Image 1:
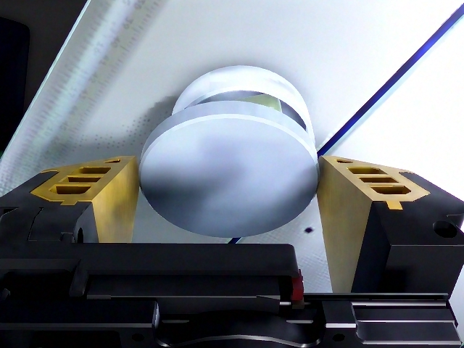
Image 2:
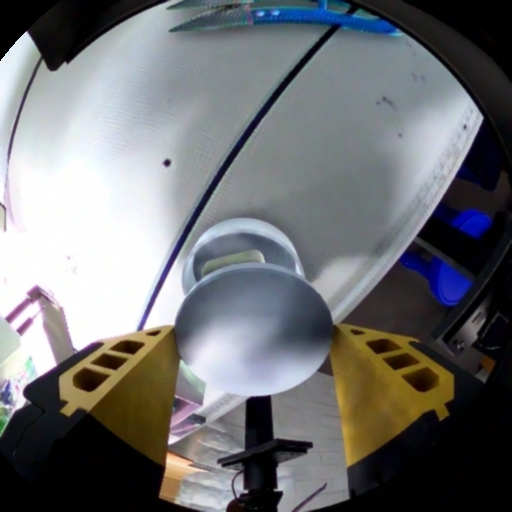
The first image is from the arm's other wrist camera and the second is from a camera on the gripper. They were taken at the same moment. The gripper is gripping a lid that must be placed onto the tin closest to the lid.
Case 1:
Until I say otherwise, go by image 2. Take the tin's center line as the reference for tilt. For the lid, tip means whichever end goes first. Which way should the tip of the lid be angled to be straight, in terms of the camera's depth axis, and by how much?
Toward the camera, 9.8°
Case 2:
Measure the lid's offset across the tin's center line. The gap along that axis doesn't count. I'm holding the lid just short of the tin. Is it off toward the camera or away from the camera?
It's off away from the camera.
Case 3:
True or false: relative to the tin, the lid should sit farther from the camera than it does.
False
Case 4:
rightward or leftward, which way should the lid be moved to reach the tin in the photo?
leftward
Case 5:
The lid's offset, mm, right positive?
6.0 mm
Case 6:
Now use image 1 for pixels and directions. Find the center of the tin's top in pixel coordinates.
(241,152)
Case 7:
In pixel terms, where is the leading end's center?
(229,170)
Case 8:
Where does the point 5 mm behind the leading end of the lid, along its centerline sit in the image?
(229,179)
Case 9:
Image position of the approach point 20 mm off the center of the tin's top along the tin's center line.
(242,180)
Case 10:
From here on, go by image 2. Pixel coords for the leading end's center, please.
(253,335)
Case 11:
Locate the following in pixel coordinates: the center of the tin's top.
(242,289)
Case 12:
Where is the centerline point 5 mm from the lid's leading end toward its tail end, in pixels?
(253,342)
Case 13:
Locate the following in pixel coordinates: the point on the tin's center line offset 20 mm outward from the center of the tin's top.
(240,313)
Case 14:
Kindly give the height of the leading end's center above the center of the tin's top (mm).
24.9
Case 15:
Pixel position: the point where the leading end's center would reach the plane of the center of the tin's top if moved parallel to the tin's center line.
(253,302)
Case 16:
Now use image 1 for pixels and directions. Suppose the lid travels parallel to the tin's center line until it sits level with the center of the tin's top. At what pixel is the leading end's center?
(228,135)
